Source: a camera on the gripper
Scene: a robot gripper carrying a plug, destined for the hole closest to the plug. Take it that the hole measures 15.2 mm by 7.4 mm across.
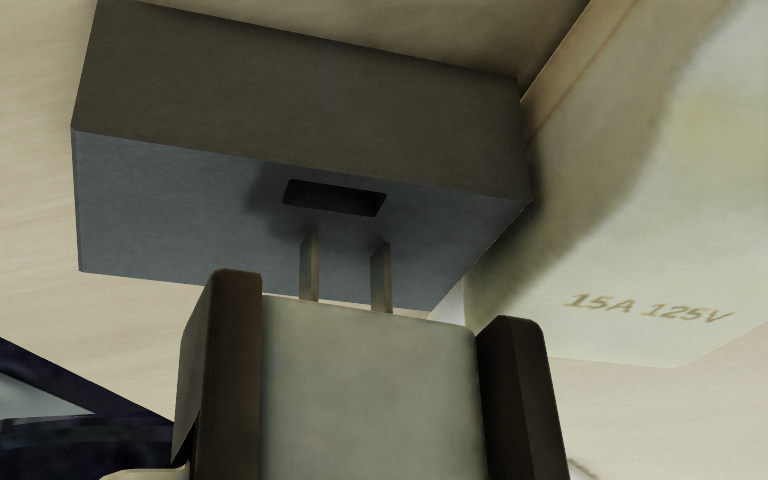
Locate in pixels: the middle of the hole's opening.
[334, 198]
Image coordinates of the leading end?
[345, 243]
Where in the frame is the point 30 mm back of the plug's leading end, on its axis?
[346, 422]
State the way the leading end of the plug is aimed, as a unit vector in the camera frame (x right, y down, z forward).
[-0.03, -0.88, 0.48]
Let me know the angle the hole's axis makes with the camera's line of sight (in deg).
58 degrees
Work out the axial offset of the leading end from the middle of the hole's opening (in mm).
1.0 mm
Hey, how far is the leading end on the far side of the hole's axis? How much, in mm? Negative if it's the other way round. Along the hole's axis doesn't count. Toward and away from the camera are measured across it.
12.3
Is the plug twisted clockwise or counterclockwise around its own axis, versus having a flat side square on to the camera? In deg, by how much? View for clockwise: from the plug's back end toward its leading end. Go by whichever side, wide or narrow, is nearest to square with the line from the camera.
clockwise, 23 degrees
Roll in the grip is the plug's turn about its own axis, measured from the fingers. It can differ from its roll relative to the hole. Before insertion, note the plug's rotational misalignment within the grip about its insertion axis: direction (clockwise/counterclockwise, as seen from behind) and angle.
Clockwise, 2°
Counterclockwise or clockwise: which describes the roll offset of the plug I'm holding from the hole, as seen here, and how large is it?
Clockwise, 8°.
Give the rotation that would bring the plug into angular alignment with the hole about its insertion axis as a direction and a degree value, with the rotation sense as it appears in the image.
anticlockwise 8 deg
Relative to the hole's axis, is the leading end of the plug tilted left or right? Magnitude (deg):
left, 1 degree
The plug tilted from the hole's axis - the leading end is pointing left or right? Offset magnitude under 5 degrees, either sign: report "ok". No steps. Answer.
ok
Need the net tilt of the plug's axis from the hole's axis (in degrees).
1 degree
